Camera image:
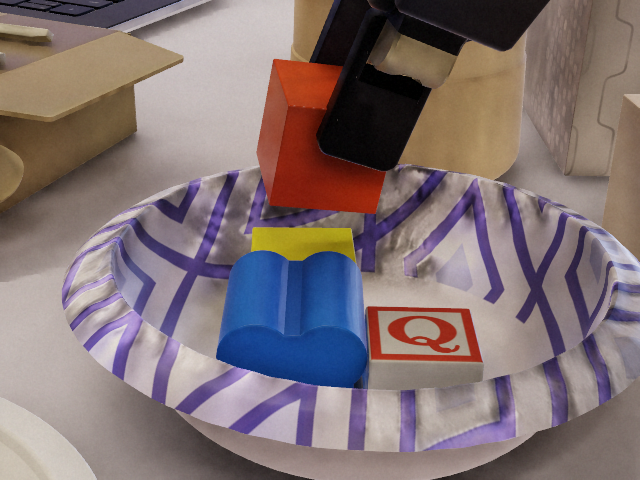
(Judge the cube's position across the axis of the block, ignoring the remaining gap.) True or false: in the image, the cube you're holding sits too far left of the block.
False
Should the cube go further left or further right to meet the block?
left
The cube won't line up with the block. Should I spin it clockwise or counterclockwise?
Spin it 8° clockwise.
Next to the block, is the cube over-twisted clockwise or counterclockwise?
counterclockwise
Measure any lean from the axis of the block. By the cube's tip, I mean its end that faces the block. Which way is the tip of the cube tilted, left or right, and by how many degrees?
Left, 10 degrees
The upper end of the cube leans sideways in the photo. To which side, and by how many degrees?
Right, 10°
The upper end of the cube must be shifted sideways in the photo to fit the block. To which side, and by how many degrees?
Left, 10°
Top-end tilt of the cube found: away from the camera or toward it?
The top end is tilted 6° toward the camera.
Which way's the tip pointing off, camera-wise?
Away from the camera.
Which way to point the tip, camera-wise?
Toward the camera.
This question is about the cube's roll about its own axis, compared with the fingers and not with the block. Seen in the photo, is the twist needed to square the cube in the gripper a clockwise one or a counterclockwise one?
It's a clockwise twist.
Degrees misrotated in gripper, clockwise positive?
-2°
